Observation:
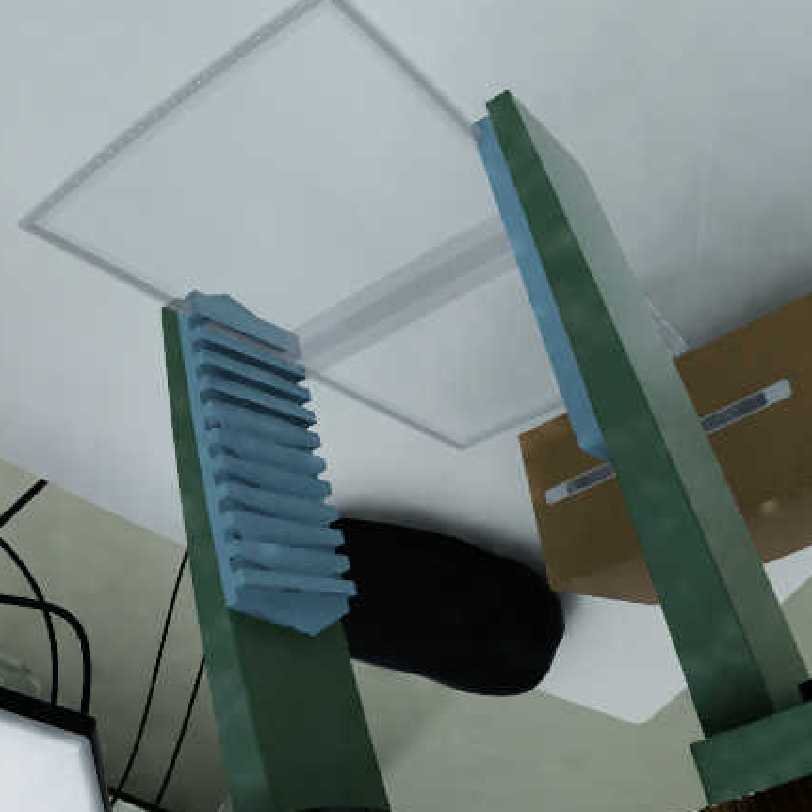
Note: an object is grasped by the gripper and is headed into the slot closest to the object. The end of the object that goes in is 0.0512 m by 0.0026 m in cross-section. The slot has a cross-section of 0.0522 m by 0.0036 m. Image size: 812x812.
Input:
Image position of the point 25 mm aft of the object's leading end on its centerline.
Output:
(506, 357)

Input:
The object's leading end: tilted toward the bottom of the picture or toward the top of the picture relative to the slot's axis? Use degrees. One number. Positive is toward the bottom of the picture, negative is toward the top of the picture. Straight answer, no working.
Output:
6

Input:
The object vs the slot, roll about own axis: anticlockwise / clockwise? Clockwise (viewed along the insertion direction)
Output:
Anticlockwise

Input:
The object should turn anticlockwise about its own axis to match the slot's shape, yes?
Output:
No

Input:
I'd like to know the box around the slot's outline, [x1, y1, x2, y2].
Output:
[565, 395, 766, 491]

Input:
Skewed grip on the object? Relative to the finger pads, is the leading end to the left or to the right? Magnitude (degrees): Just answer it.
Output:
0°

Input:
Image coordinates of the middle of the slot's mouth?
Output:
(661, 445)

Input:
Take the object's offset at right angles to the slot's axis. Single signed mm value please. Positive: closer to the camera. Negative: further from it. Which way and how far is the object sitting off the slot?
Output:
-3.2

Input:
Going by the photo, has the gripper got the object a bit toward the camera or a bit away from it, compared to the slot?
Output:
A bit away from the camera, 3.2 mm.

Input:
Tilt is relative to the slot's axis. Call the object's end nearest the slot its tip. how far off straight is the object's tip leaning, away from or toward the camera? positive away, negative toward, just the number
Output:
+6°

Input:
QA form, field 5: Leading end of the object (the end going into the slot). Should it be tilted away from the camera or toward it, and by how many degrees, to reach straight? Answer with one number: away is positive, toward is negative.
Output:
-6°

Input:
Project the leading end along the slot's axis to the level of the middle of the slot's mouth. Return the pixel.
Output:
(651, 437)

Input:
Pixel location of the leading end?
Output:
(569, 400)

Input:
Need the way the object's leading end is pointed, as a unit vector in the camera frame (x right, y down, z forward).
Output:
[0.46, 0.32, 0.83]
